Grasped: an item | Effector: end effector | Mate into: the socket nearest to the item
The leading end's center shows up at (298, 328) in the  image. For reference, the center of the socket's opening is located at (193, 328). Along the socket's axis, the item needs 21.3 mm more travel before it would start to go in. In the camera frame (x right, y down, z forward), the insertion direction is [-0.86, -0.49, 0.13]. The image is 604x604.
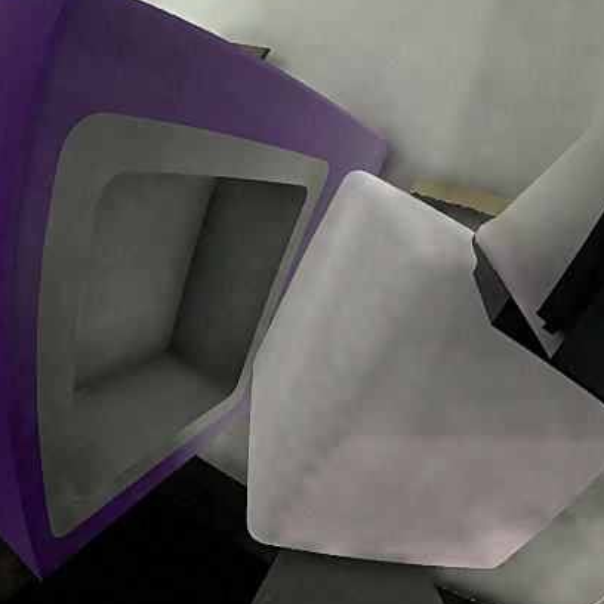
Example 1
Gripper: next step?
Swing the item's back end 11 degrees toward the bottom of the picture and 29 degrees toward the viewer, pivoting on its leading end. Move the item 12.0 mm toward the bottom of the picture and 1.8 mm toward the viewer. Then guide it straight in.
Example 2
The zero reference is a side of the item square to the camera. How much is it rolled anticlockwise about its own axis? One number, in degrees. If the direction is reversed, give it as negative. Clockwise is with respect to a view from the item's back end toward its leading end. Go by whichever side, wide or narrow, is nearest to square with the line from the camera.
27
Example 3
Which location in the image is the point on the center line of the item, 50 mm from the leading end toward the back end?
(470, 392)
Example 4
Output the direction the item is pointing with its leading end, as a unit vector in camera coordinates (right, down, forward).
[-0.87, -0.31, -0.37]
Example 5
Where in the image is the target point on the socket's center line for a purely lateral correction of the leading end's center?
(268, 374)
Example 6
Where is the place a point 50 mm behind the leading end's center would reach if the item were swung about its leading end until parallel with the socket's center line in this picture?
(498, 442)
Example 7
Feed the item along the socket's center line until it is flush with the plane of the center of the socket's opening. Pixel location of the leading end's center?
(222, 285)
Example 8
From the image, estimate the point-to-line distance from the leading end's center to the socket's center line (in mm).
12.1 mm
